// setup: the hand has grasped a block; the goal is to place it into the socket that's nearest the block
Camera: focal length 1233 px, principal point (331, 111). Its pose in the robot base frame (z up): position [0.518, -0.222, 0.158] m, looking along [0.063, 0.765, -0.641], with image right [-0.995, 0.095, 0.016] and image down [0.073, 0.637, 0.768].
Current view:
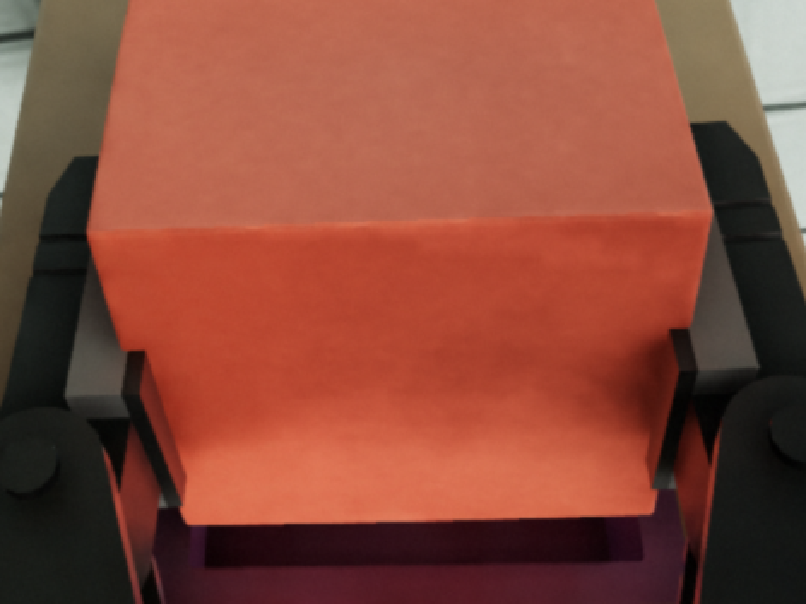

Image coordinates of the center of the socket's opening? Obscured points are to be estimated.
(407, 368)

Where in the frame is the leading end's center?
(408, 340)

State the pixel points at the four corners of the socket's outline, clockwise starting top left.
(210, 210), (584, 205), (647, 561), (188, 567)

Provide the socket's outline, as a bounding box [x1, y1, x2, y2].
[188, 205, 647, 567]

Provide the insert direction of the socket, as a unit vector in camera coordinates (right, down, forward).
[0.00, 0.64, 0.77]

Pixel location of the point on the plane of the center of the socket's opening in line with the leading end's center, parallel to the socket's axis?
(406, 364)

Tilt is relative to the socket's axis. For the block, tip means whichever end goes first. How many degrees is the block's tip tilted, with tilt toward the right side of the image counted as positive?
5°

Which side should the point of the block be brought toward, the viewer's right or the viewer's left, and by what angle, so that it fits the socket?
The viewer's left, 5°

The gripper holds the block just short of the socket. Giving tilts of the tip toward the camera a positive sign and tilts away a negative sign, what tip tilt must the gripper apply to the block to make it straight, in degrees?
-6°

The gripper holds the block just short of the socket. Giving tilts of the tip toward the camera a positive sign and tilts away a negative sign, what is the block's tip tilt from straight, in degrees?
+6°

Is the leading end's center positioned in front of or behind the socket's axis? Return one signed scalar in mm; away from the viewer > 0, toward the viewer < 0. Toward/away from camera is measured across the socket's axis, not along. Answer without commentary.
0.6

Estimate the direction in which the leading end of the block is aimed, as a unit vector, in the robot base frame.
[0.01, 0.99, 0.11]

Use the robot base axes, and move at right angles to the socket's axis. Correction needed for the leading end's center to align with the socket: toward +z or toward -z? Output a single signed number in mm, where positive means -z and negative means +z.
-0.6

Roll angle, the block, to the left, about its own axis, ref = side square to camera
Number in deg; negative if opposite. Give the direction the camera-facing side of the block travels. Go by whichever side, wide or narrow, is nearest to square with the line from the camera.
1

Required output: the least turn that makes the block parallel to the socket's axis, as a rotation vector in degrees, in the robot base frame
[-6, 1, -5]

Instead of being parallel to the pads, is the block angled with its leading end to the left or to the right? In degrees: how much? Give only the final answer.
0°
